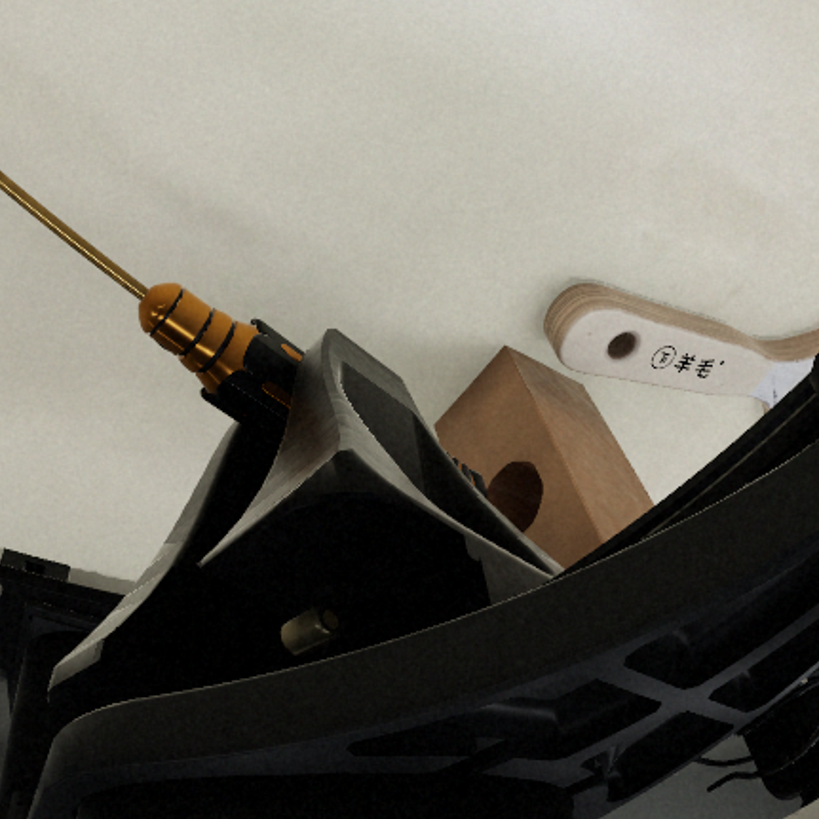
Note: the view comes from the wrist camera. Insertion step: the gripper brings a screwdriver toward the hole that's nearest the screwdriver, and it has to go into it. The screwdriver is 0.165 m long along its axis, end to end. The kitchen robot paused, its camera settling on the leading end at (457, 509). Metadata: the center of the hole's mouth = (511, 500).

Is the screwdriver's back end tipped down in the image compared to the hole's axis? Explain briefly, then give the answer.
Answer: Leading end at (457, 509)
50 mm back along its center line: (291, 400)
If it were straight, that would be at (268, 440)
The difference has a component of 45.1 px up in the image
At about 4.9 px/mm, that's 45.1 / 4.9 = 9.2 mm
Its back end leans asin(9.2 / 50) = 11° that way, so its leading end points down in the image
Final answer: No
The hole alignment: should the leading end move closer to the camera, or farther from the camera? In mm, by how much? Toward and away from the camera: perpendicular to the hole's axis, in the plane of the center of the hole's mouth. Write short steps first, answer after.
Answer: Leading end at (457, 509), hole at (511, 500)
Gap along the axis ≈ 28.6 mm
Pushed straight in, it lands at (540, 534)
Its miss has a component of 39.3 px closer to the camera
Scale that way ≈ 2.51 px/mm
Offset = 39.3 / 2.51 = 15.7 mm
Final answer: 15.7 mm farther
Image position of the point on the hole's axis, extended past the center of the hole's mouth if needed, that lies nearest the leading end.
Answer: (431, 472)
